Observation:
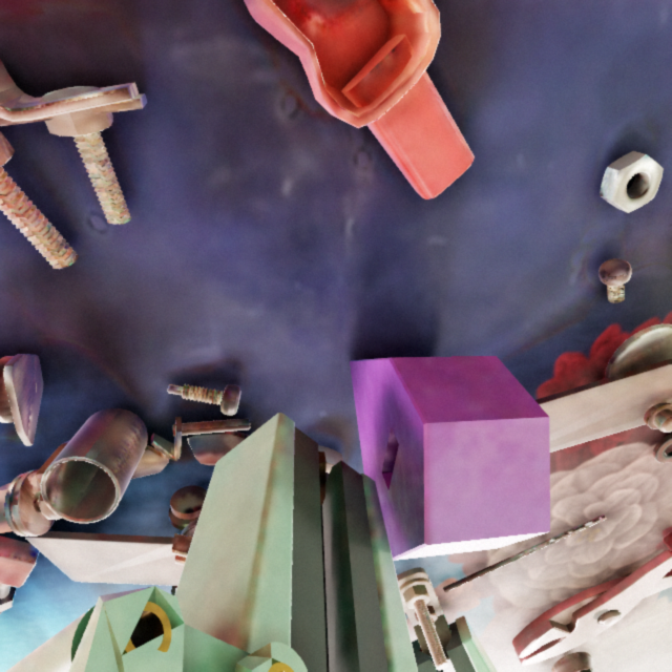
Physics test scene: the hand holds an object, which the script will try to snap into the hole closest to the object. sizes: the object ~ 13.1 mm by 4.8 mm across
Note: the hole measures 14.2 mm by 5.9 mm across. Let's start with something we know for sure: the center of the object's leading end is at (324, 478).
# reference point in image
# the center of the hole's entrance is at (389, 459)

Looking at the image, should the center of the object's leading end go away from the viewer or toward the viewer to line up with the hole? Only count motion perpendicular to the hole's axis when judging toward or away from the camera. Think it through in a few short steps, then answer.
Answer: Leading end at (324, 478), hole at (389, 459)
Gap along the axis ≈ 13.8 mm
Pushed straight in, it lands at (380, 474)
Its miss has a component of 10.9 px away from the viewer
Scale that way ≈ 1.31 px/mm
Offset = 10.9 / 1.31 = 8.3 mm
Final answer: Toward

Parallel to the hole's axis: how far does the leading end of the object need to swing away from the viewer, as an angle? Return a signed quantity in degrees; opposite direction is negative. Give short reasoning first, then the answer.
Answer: If it were straight, the object would be seen about 79° from end-on
It's seen about 85° from end-on
Its back end leans 85 - 79 = 6° away from the viewer, so its leading end points toward the viewer
Final answer: +6

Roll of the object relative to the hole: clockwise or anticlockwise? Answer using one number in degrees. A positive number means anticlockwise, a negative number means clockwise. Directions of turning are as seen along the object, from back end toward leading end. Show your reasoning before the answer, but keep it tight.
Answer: Across its leading end, its midline runs from (324, 499) to (325, 456)
Matched to the hole, that would run from (324, 498) to (325, 458)
So it's rolled about 4° anticlockwise
Final answer: +4
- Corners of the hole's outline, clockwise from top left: (391, 426), (398, 444), (388, 491), (381, 472)
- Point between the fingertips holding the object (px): (297, 482)
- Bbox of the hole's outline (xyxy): [381, 426, 398, 491]
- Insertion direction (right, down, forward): [0.97, -0.01, 0.23]
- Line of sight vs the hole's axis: 71 degrees
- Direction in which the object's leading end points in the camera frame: [0.99, -0.03, 0.13]
